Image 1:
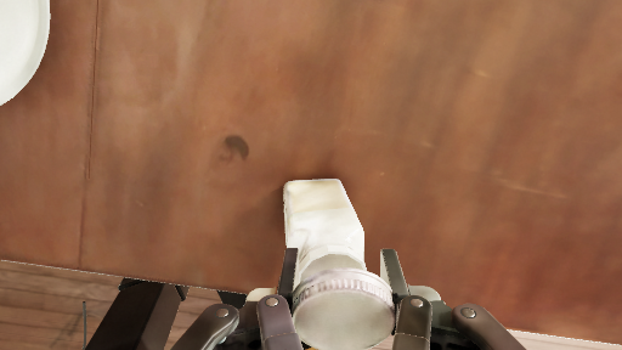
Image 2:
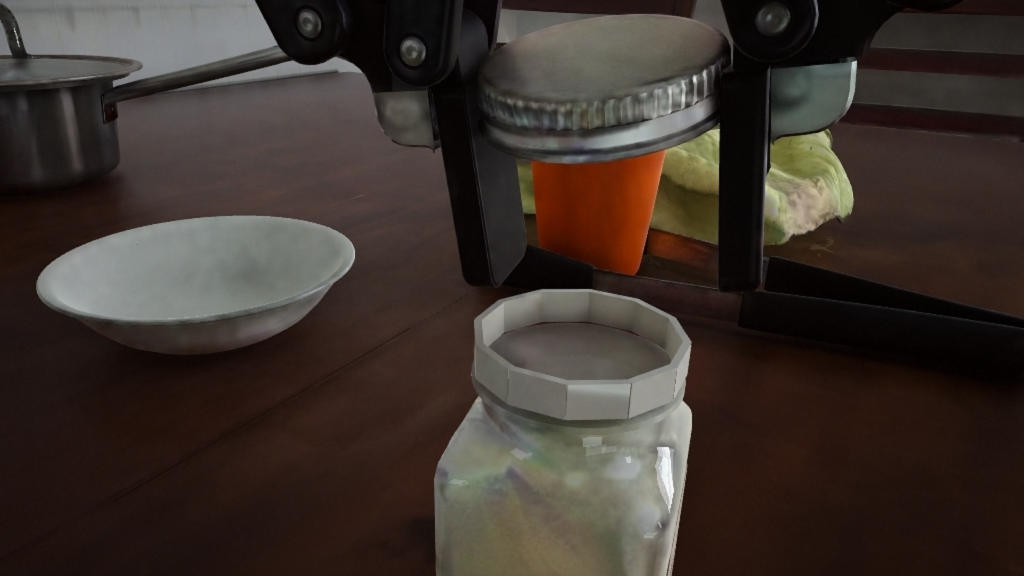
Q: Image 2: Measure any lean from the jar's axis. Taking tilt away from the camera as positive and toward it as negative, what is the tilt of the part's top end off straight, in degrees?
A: -14°

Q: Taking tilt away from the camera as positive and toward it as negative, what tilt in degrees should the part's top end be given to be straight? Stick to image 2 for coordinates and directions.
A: +14°

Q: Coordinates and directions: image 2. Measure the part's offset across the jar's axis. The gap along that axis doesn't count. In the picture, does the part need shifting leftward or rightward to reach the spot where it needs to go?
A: It needs shifting leftward.

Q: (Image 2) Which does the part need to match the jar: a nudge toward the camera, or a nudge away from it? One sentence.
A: It needs a nudge toward the camera.

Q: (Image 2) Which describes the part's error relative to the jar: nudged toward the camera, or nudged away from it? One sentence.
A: It's nudged away from the camera.

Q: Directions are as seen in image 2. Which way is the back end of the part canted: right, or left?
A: It's canted left.
